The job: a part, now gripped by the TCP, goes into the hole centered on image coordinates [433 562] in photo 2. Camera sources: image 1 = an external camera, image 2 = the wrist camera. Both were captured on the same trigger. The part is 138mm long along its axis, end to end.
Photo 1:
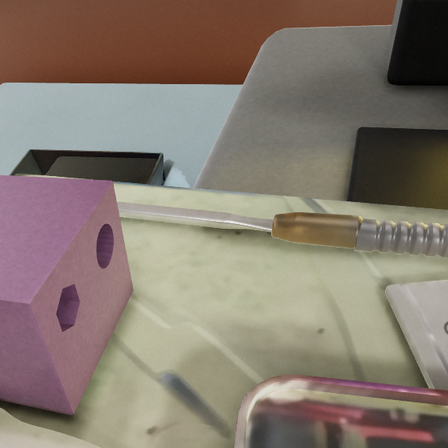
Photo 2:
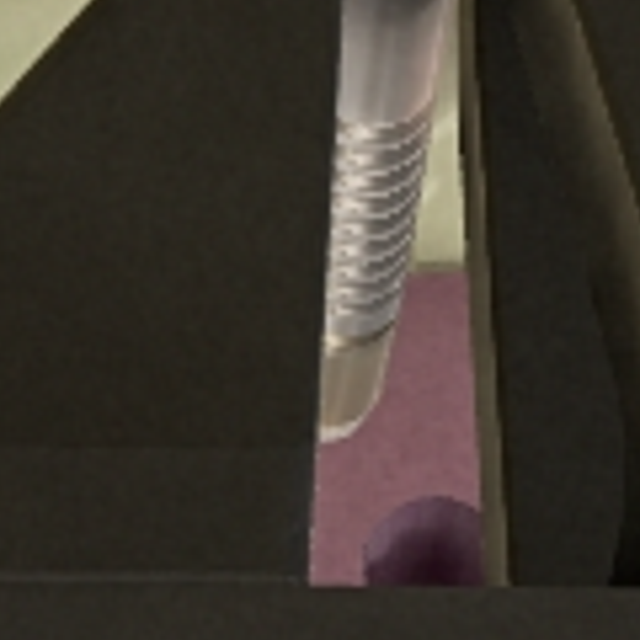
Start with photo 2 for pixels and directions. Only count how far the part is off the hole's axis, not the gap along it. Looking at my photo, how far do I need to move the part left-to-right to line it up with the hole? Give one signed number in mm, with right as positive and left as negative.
+10 mm
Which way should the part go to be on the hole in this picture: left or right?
right
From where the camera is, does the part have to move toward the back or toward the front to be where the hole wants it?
back
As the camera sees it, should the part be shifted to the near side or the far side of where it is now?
the far side
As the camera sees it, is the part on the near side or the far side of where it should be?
the near side
